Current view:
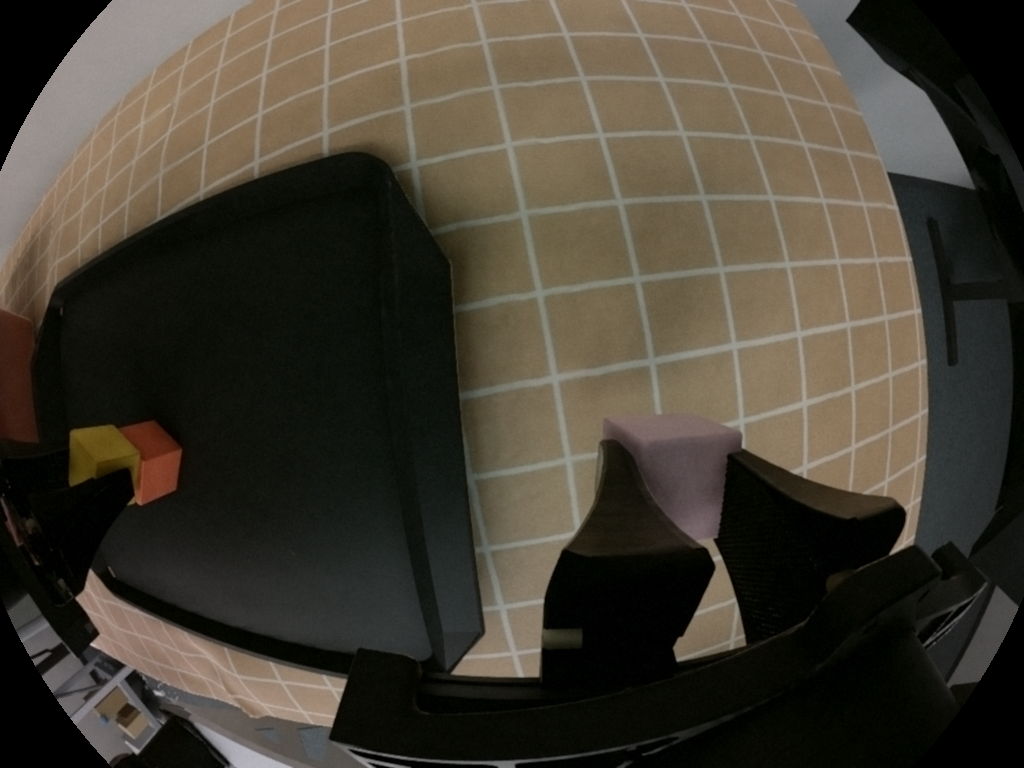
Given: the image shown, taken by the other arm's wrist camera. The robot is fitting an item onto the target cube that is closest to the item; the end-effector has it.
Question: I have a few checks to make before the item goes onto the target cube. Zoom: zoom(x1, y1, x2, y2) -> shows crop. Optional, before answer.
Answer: zoom(40, 400, 190, 550)
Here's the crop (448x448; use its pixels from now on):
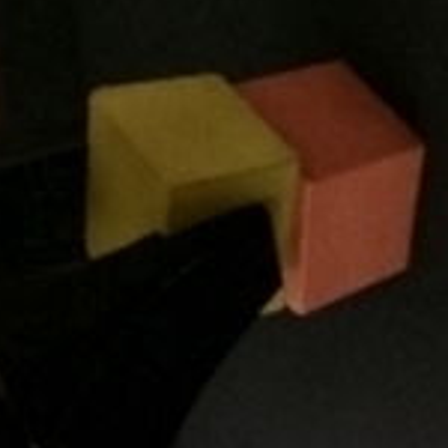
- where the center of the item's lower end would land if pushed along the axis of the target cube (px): (258, 186)

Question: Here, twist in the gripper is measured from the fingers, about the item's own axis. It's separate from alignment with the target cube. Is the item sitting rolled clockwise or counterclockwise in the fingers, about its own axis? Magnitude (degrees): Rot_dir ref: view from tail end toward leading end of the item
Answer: 1° clockwise

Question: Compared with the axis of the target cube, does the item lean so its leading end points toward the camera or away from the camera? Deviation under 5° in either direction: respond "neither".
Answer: neither

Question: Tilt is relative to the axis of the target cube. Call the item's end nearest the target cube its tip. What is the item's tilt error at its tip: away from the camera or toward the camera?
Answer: The tip is off by 4° away from the camera.

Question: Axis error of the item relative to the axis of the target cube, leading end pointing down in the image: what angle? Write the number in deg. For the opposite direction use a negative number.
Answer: 4

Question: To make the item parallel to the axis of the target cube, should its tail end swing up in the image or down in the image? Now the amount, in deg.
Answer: 4° down
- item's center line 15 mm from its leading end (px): (195, 201)
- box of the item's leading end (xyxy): [203, 71, 303, 307]
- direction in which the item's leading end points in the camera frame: [-0.04, -0.01, 1.00]

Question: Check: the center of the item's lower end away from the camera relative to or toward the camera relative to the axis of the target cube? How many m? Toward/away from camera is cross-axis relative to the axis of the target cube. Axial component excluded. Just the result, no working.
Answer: 0.0024 m toward

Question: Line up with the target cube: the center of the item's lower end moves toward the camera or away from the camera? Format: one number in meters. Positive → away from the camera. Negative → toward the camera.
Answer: 0.0024
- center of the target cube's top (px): (259, 202)
